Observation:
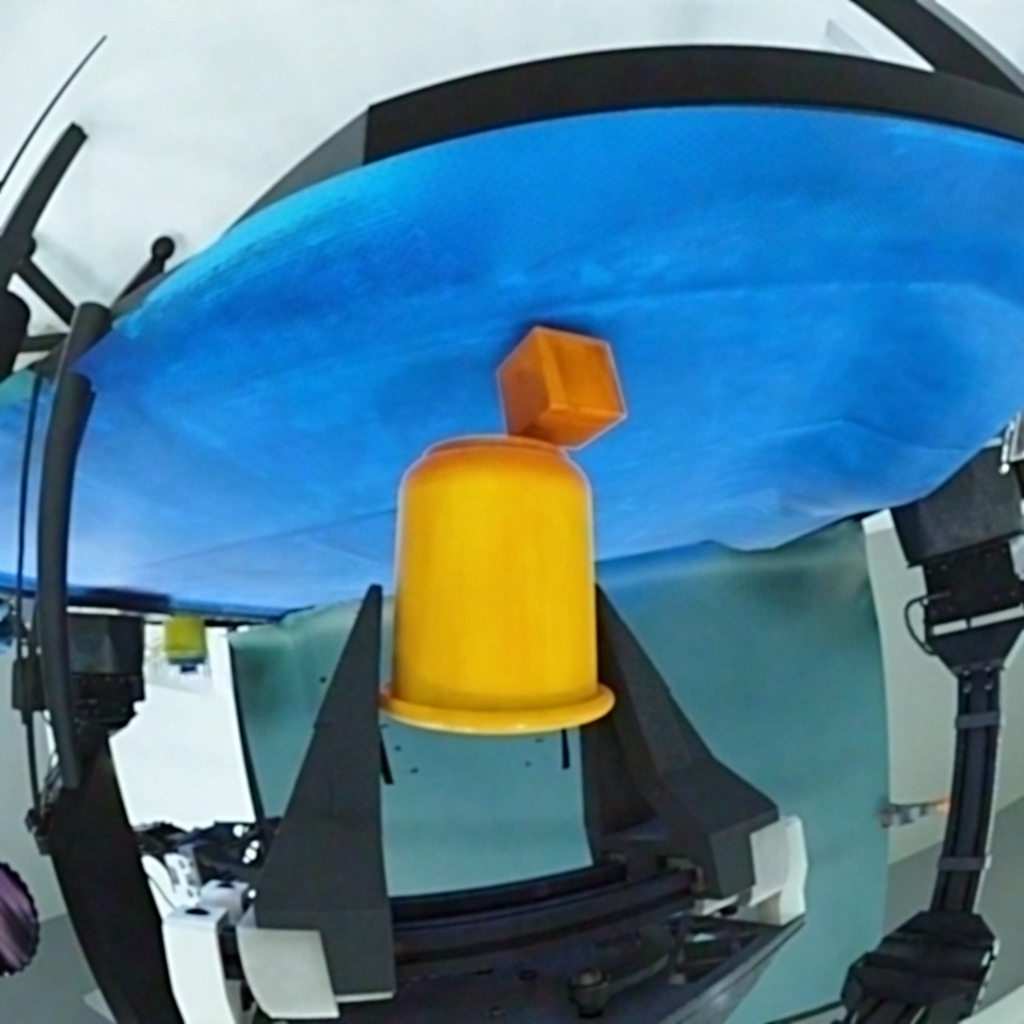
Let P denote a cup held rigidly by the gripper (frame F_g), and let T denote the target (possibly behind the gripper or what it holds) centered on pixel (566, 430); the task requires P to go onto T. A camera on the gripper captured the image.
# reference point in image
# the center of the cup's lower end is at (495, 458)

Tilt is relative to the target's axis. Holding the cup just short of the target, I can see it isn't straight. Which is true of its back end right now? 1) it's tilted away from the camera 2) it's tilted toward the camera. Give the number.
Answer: 1
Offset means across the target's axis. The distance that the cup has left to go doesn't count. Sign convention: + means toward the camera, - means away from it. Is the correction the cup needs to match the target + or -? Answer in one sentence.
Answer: The correction is -.
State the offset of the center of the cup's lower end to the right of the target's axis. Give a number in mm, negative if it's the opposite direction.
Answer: -20
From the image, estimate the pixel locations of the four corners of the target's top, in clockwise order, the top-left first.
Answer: (505, 445), (550, 406), (628, 416), (578, 449)
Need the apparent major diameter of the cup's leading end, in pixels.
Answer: 145 px
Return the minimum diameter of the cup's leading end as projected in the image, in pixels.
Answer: 41 px
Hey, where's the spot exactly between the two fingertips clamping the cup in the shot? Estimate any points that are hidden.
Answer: (486, 609)
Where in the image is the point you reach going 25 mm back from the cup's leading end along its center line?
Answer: (494, 553)
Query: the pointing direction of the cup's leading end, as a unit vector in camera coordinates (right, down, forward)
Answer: [0.01, -0.98, 0.17]
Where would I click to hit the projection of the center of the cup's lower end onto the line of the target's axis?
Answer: (571, 454)
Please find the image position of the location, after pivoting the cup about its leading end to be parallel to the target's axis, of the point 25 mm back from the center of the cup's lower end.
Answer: (509, 551)
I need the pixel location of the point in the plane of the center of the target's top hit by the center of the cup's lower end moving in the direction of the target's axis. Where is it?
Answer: (492, 433)
